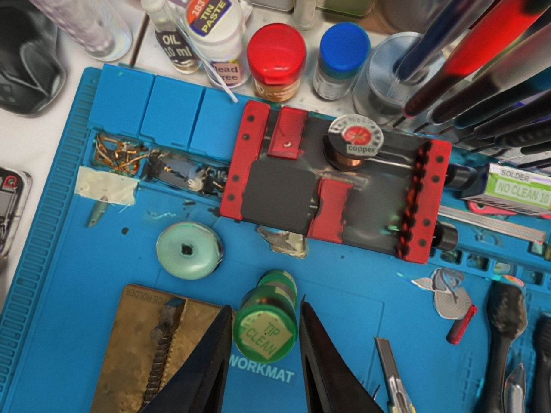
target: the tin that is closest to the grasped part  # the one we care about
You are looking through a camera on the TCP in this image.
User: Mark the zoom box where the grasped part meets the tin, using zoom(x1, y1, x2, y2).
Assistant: zoom(200, 250, 320, 370)
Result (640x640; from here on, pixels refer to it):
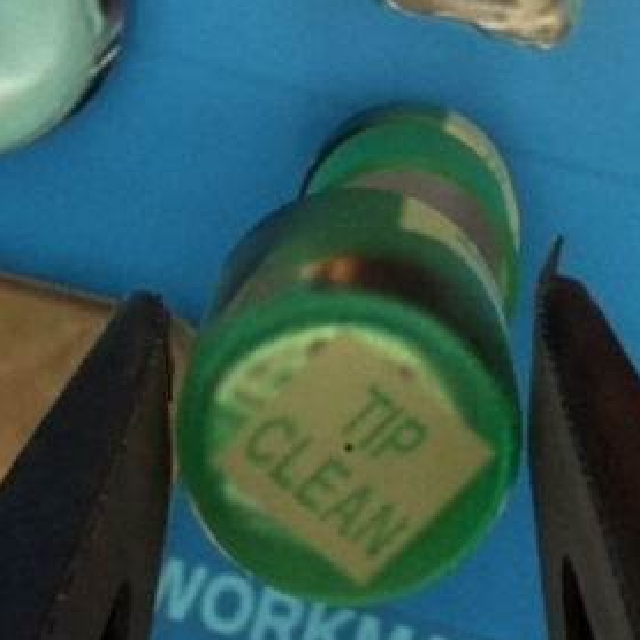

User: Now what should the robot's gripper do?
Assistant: Swing the grasped part's back end 3.3° left and 4.0° closer to the camera, pivoting on its leading end. Shift the grasped part 4.2 mm right and 1.1 mm closer to the camera. Then slide it straight on.

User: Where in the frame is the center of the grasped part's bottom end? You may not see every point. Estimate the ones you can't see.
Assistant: [354, 336]

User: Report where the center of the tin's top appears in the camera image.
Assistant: [401, 275]

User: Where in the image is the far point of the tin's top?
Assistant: [387, 396]

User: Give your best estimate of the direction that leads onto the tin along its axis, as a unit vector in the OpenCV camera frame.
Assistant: [0.03, 0.07, 1.00]

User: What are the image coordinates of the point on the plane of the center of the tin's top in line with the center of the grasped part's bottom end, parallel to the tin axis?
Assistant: [363, 279]

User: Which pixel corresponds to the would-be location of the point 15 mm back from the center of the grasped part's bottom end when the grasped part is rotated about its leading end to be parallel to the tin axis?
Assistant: [340, 418]

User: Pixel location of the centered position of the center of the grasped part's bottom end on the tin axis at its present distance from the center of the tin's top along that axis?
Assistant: [397, 330]
